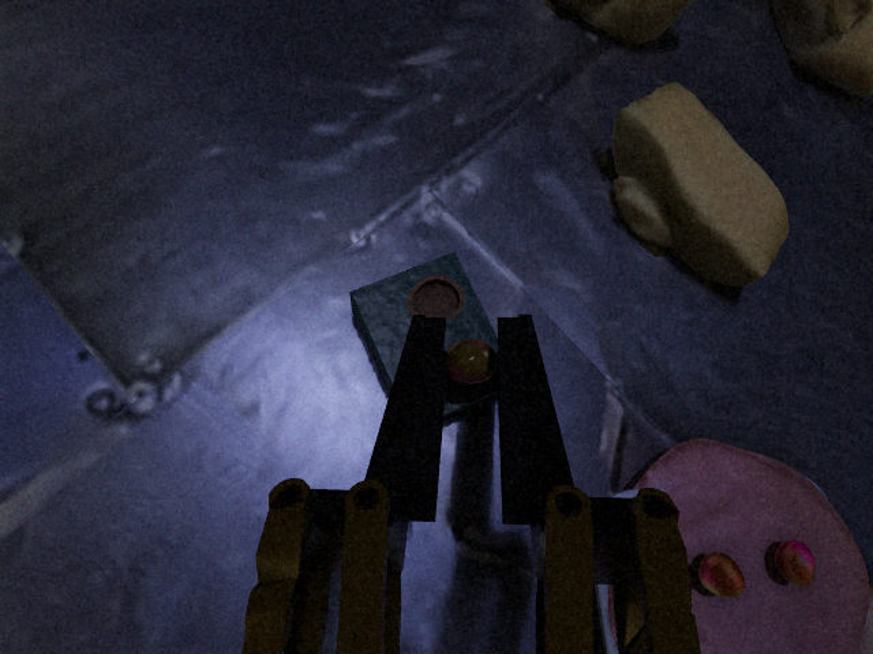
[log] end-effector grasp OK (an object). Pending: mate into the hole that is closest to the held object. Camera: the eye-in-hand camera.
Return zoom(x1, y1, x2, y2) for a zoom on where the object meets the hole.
zoom(390, 290, 530, 430)
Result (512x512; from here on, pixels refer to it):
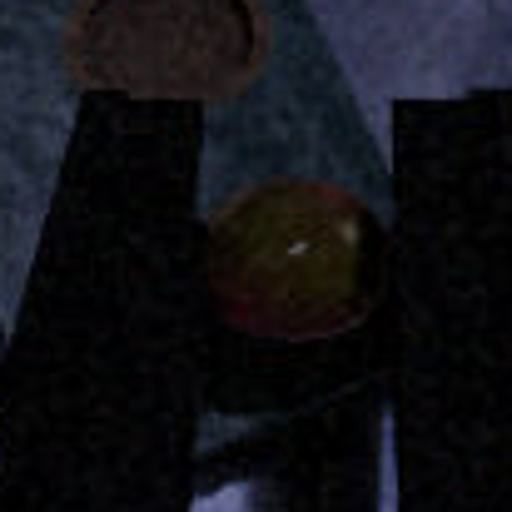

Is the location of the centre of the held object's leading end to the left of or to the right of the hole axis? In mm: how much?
4.4 mm left

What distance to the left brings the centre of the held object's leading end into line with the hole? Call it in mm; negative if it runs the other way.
-4.4

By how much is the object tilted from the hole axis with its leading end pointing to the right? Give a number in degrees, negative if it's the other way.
-2

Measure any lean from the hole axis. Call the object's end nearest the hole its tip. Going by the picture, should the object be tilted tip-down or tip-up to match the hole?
tip-up

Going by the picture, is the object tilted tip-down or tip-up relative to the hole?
tip-down

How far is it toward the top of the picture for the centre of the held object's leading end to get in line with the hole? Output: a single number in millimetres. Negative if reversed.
4.4

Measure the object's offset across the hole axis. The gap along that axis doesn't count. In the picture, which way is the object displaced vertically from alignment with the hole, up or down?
Down
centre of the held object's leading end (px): [291, 270]
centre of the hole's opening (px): [282, 276]
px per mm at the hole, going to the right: 8.2
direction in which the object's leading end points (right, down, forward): [-0.18, 0.36, 0.91]
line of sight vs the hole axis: 16°
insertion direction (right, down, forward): [-0.14, 0.27, 0.95]
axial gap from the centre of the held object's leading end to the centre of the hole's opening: 25.6 mm
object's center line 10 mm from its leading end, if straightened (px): [311, 251]
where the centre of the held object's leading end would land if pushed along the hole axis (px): [246, 311]
